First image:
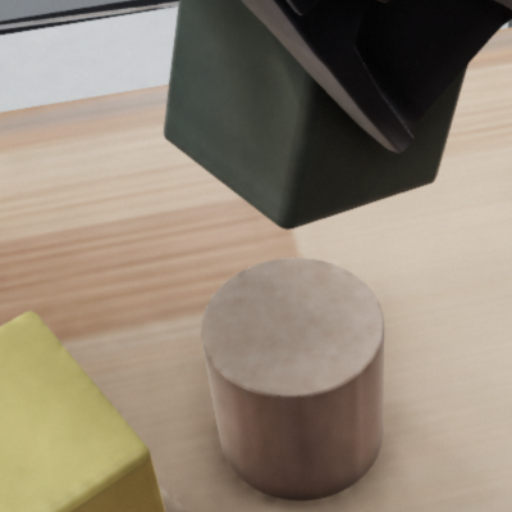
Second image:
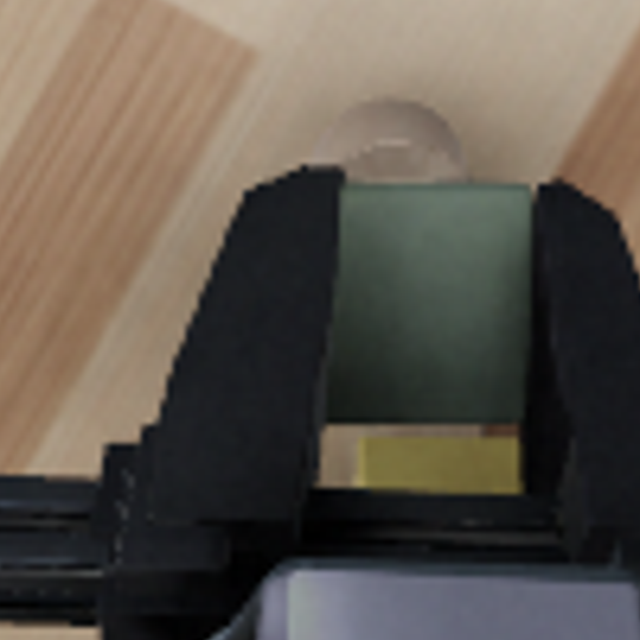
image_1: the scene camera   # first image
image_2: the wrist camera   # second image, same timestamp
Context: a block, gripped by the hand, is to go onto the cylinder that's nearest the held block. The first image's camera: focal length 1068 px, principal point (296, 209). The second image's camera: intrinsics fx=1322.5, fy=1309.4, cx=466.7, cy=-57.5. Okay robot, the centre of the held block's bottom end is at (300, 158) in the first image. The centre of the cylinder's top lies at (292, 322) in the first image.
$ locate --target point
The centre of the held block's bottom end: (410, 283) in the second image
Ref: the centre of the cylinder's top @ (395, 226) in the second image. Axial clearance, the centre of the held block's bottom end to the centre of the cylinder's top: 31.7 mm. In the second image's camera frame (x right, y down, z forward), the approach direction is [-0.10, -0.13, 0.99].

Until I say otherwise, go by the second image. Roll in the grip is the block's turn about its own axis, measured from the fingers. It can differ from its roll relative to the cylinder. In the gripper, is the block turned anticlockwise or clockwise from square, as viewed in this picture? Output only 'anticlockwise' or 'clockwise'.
anticlockwise
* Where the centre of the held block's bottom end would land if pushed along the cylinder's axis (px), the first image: (309, 312)
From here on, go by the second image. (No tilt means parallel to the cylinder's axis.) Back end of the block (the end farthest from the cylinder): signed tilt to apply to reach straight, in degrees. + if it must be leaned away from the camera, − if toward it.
17°
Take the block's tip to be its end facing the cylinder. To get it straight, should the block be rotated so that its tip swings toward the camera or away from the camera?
Toward the camera
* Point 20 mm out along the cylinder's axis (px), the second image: (402, 273)
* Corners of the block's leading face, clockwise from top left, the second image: (316, 177), (507, 181), (504, 389), (308, 388)
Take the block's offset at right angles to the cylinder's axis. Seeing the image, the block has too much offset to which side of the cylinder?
The right
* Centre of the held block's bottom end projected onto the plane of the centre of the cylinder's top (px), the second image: (397, 207)
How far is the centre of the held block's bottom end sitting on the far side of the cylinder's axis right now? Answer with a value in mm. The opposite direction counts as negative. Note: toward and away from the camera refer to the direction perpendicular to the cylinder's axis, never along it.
-3.1
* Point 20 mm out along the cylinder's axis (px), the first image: (285, 230)
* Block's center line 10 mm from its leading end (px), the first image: (312, 92)
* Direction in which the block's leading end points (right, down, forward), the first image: [-0.16, 0.84, 0.52]
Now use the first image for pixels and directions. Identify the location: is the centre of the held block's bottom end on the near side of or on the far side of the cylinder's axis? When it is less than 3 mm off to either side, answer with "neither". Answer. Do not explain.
neither
